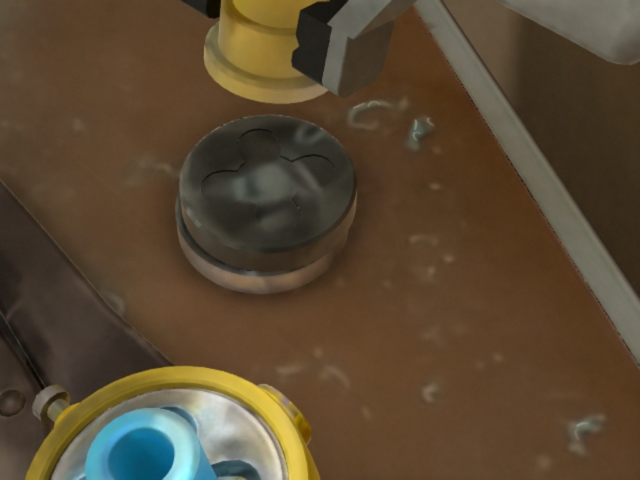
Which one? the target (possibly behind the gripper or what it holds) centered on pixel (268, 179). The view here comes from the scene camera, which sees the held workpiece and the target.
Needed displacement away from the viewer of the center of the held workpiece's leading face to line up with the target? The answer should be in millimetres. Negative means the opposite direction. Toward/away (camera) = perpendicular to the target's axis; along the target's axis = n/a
7.1
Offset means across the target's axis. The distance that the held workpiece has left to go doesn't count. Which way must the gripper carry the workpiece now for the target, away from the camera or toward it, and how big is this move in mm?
Away from the camera, 7.1 mm.
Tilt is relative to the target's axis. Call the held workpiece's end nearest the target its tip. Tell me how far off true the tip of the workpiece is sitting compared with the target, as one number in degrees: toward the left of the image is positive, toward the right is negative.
6.4°
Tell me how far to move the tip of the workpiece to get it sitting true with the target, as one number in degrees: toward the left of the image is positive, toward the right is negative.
-6.4°
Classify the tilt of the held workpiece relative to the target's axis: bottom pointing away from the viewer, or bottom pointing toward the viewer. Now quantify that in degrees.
Toward, 10.8 deg
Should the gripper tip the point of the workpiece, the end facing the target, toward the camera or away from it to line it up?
Away from it
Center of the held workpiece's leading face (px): [272, 61]
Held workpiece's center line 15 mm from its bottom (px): [278, 10]
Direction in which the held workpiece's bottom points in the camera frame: [-0.11, 0.73, 0.67]
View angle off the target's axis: 38.9 deg
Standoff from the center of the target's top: 54.7 mm
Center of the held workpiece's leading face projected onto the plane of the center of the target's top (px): [276, 199]
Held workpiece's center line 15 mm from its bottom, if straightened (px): [271, 17]
